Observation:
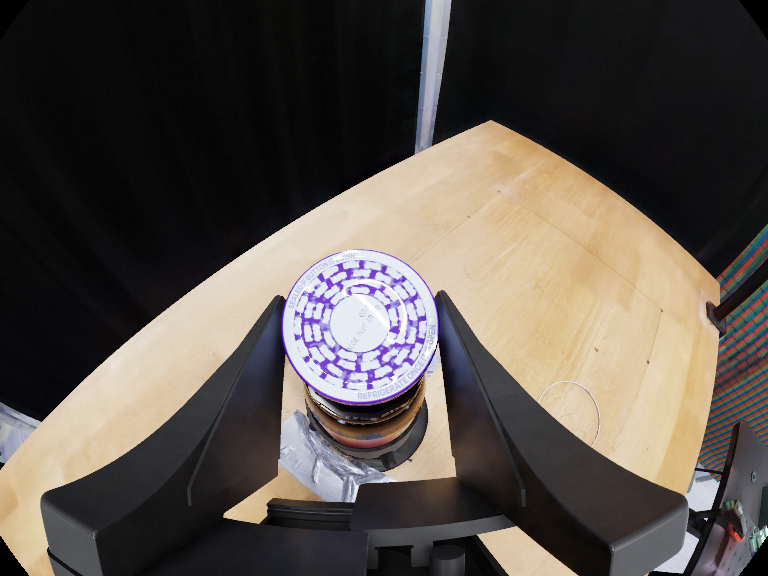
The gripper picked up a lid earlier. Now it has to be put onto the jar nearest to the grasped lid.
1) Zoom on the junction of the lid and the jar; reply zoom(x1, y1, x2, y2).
zoom(240, 280, 480, 520)
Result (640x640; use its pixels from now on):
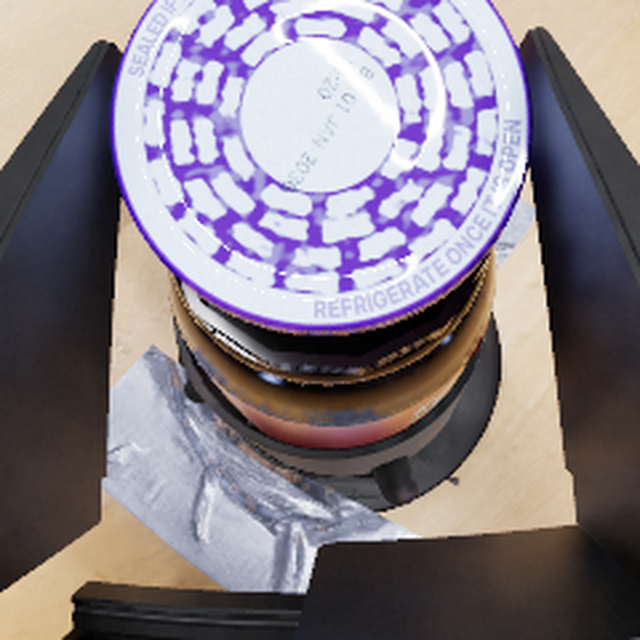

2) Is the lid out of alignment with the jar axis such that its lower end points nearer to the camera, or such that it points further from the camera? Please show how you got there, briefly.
Lower end at [321, 123]
10 mm back along its center line: [318, 109]
If it were straight, that would be at [318, 92]
The difference has a component of 15.8 px nearer to the camera
At about 5.93 px/mm, that's 15.8 / 5.93 = 2.7 mm
Its top leans asin(2.7 / 10) = 16° that way, so its lower end points further from the camera
So: further

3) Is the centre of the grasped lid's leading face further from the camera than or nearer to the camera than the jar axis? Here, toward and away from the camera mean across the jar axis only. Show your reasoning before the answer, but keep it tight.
Lower end at [321, 123], jar at [326, 203]
Gap along the axis ≈ 20.2 mm
Pushed straight on, it lands at [325, 175]
Its miss has a component of 28.1 px further from the camera
Scale that way ≈ 5.14 px/mm
Offset = 28.1 / 5.14 = 5.5 mm
So: further

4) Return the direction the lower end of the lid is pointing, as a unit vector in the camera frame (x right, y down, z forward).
[-0.04, 0.32, 0.95]

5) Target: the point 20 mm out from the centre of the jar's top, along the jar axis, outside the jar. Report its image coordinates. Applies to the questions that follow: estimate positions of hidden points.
[322, 155]

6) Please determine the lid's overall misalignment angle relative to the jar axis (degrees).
15°
